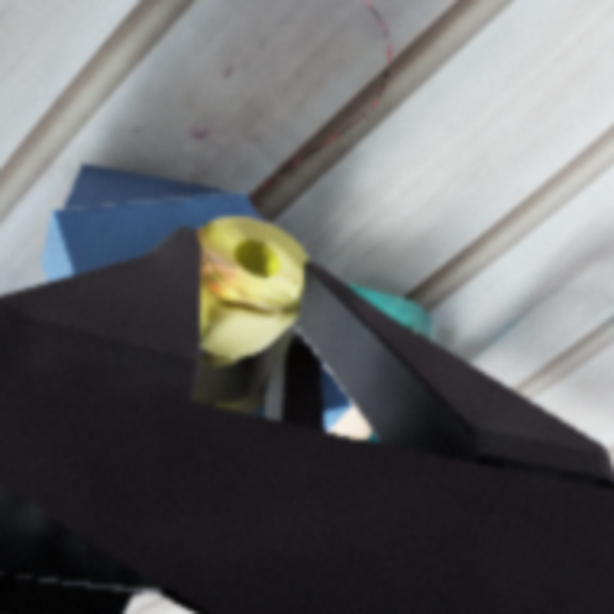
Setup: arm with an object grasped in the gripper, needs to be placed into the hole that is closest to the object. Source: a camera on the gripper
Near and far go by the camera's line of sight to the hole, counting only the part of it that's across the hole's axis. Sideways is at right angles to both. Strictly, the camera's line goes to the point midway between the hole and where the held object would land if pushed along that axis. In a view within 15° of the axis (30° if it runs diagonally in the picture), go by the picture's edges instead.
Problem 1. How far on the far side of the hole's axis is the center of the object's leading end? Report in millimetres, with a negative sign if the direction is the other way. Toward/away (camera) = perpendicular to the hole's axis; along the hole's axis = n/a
-0.3
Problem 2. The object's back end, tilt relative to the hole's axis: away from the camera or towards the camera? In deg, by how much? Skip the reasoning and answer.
Away, 5°
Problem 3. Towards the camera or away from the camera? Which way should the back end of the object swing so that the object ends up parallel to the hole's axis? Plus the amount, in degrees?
Towards, 5°
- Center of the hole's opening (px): [205, 342]
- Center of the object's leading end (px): [212, 337]
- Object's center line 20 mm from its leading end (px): [251, 269]
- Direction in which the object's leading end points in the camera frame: [-0.29, 0.66, 0.70]
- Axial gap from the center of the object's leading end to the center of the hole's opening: 2.7 mm
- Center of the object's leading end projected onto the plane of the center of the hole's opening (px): [207, 345]
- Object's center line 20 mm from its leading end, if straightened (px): [246, 274]
